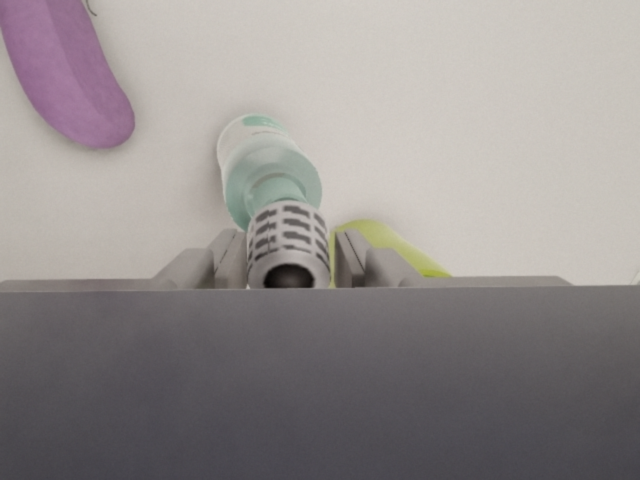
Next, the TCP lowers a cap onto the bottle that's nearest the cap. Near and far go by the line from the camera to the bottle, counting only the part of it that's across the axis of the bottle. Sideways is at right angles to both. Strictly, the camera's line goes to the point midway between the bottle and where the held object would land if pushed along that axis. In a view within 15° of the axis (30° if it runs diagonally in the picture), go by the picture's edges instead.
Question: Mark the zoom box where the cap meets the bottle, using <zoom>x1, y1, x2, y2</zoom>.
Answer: <zoom>230, 160, 380, 310</zoom>
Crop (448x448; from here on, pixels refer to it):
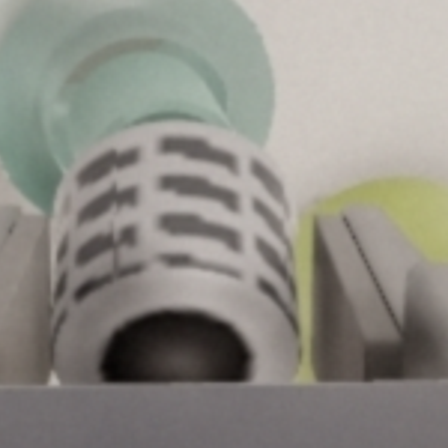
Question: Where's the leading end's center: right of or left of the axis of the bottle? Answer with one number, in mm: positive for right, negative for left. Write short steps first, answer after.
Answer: Leading end at (175, 219), bottle at (167, 179)
Gap along the axis ≈ 12.0 mm
Pushed straight on, it lands at (159, 182)
Its miss has a component of 7.6 px left
Scale that way ≈ 8.32 px/mm
Offset = 7.6 / 8.32 = 0.9 mm
=> -0.9
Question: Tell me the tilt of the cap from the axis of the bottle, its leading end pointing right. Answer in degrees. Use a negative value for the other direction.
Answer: 14
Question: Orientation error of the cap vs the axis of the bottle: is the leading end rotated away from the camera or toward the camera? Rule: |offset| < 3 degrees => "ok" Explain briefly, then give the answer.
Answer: Leading end at (175, 219)
20 mm back along its center line: (176, 342)
If it were straight, that would be at (206, 293)
The difference has a component of 38.1 px away from the camera
At about 8.72 px/mm, that's 38.1 / 8.72 = 4.4 mm
Its back end leans asin(4.4 / 20) = 13° that way, so its leading end points toward the camera
=> Toward
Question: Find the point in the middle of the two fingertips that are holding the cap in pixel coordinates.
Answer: (182, 290)
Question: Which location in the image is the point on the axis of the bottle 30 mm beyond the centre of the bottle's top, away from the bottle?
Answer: (211, 281)
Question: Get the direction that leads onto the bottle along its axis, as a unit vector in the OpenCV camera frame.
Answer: [-0.21, -0.38, 0.90]
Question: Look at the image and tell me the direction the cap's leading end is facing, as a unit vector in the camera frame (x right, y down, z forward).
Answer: [-0.05, -0.64, 0.77]
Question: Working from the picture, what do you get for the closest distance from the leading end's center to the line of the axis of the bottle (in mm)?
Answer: 0.9 mm
